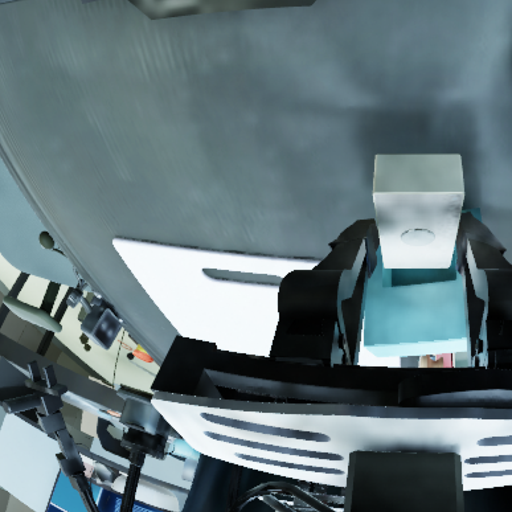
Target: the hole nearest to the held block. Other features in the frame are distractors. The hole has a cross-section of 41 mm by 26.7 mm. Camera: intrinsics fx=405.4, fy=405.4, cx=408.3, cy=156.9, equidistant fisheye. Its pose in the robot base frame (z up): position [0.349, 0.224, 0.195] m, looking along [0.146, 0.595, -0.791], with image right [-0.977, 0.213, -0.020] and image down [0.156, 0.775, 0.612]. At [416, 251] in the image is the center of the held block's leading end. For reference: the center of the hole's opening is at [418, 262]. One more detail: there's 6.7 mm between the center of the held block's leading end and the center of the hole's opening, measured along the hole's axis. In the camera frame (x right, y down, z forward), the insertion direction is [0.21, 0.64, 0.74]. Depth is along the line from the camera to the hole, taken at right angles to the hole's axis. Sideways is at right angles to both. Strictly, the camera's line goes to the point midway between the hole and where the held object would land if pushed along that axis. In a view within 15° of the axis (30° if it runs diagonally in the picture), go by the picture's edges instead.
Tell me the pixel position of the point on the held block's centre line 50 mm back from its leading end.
[418, 199]
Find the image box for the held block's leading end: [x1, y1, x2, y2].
[384, 234, 449, 268]
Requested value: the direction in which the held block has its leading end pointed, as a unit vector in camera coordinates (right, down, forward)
[0.00, 0.65, 0.76]
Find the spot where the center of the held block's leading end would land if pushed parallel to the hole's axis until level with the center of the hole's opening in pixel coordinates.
[419, 256]
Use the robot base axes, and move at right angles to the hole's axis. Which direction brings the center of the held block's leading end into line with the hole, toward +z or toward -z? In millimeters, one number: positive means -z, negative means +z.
-3
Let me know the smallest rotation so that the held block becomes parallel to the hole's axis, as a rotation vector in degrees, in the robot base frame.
[0, 2, 12]
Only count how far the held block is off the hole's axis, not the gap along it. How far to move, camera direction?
3 mm toward the camera.
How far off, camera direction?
3 mm too far from the camera.
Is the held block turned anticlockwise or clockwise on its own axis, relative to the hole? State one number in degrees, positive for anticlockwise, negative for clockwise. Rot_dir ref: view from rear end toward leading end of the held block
-1.1
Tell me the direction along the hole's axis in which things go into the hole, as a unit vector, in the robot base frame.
[0.00, 0.98, -0.20]
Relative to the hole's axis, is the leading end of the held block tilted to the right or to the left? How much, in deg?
left, 11.4 degrees
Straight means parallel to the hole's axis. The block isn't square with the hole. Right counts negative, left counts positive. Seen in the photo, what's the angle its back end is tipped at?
-11.4°
